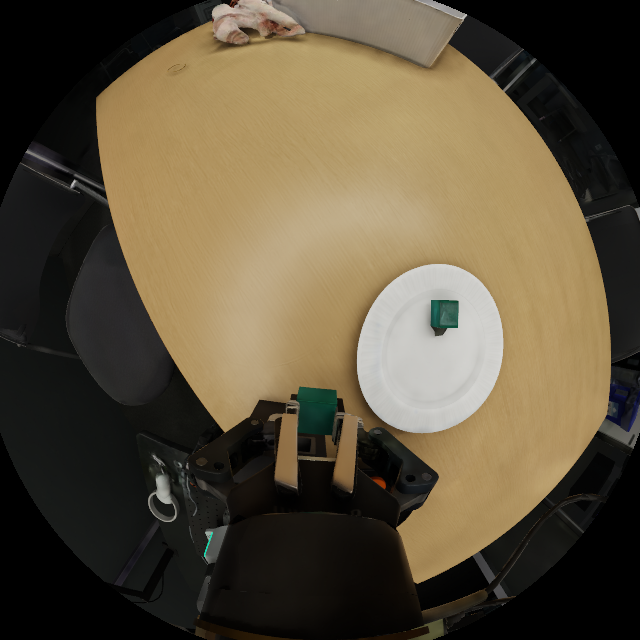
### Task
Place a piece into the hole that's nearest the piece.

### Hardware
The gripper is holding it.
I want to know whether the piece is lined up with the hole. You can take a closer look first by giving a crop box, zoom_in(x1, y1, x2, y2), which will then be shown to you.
zoom_in(260, 360, 380, 480)
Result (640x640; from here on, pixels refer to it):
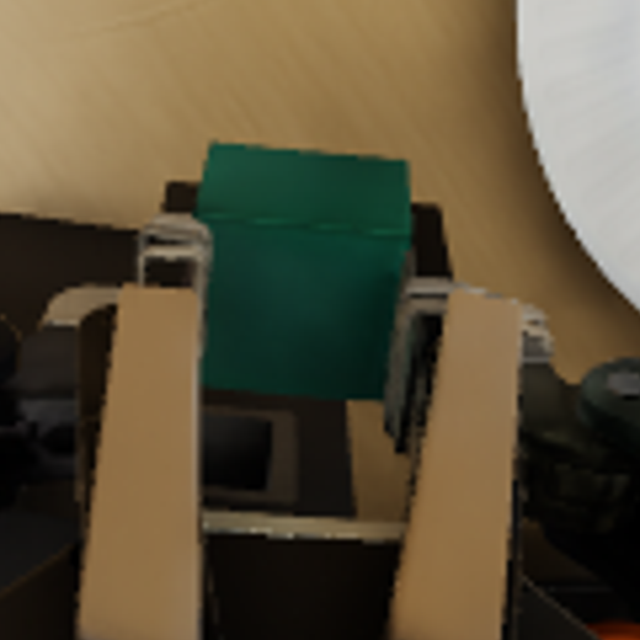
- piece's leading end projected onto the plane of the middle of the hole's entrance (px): (274,467)
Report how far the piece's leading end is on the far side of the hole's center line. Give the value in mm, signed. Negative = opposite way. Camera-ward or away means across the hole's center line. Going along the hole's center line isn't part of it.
-3.7
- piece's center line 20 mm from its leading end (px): (298,258)
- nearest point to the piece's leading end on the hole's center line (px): (188,332)
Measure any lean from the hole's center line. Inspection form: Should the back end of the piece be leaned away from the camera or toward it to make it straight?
The back end should be leaned 10° away from the camera.
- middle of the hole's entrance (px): (179,445)
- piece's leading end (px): (288,353)
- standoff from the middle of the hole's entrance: 24.0 mm
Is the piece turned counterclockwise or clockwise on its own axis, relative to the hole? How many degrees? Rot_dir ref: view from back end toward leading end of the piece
2° clockwise
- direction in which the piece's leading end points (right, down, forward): [-0.09, 0.97, 0.24]
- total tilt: 10°
